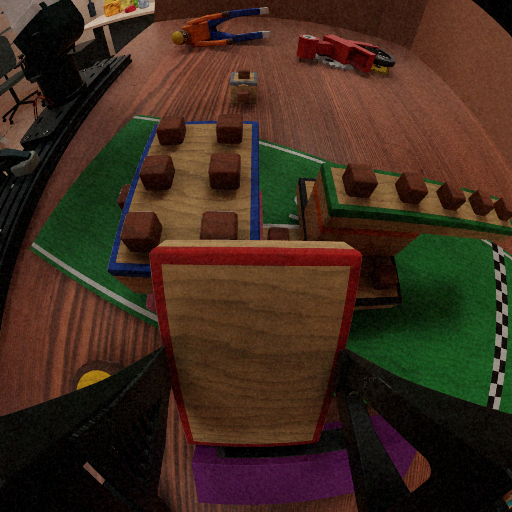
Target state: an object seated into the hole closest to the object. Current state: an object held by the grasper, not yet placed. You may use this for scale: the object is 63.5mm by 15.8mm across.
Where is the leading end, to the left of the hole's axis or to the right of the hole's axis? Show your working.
Leading end at (252, 435), hole at (289, 444)
Gap along the axis ≈ 4.0 mm
Pushed straight in, it lands at (252, 440)
Its miss has a component of 37.3 px to the left
Scale that way ≈ 2.01 px/mm
Offset = 37.3 / 2.01 = 18.6 mm
So: left
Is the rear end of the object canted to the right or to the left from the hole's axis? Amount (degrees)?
right, 1°
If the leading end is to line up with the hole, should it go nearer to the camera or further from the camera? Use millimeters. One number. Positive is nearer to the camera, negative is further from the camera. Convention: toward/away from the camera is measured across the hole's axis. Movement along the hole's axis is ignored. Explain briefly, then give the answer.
Leading end at (252, 435), hole at (289, 444)
Gap along the axis ≈ 4.0 mm
Pushed straight in, it lands at (252, 440)
Its miss has a component of 1.8 px further from the camera
Scale that way ≈ 1.24 px/mm
Offset = 1.8 / 1.24 = 1.5 mm
So: 1.5
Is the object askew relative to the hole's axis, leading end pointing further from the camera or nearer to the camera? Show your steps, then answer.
If it were straight, the object would be seen about 49° from end-on
It's seen about 34° from end-on
Its rear end leans 49 - 34 = 15° nearer to the camera, so its leading end points further from the camera
So: further
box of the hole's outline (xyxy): [222, 427, 356, 456]
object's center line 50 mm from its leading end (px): (254, 363)
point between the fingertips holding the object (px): (254, 364)
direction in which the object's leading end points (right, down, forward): [-0.02, 0.96, 0.28]
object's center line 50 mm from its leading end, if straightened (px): (254, 346)
